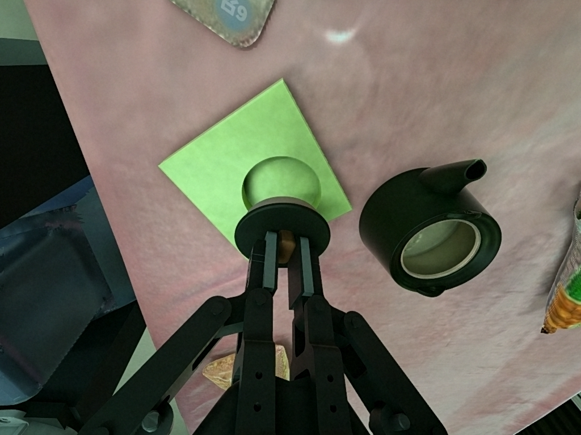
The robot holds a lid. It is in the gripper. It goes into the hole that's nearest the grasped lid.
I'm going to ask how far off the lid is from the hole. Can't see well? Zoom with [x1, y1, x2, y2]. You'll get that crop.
[200, 100, 380, 280]
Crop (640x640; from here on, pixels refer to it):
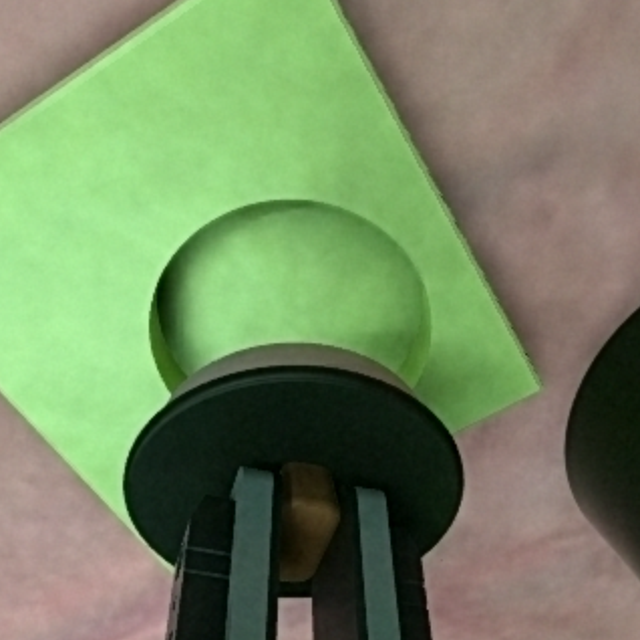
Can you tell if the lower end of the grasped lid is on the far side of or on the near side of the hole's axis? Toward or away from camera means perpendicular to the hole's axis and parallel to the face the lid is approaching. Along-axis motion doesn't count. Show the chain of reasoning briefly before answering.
Leading end at [294, 445], hole at [291, 336]
Gap along the axis ≈ 35.1 mm
Pushed straight in, it lands at [291, 356]
Its miss has a component of 19.6 px to the far side
Scale that way ≈ 4.02 px/mm
Offset = 19.6 / 4.02 = 4.9 mm
Answer: Far side
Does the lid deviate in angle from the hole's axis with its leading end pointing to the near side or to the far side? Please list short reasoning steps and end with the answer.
If it were straight, the lid would be seen about 34° from end-on
It's seen about 46° from end-on
Its back end leans 46 - 34 = 12° to the far side, so its leading end points to the near side
Answer: Near side
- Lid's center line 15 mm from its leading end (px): [295, 507]
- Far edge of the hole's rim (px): [294, 452]
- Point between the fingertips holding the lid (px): [297, 543]
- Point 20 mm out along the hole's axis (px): [292, 383]
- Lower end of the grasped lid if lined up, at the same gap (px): [293, 424]
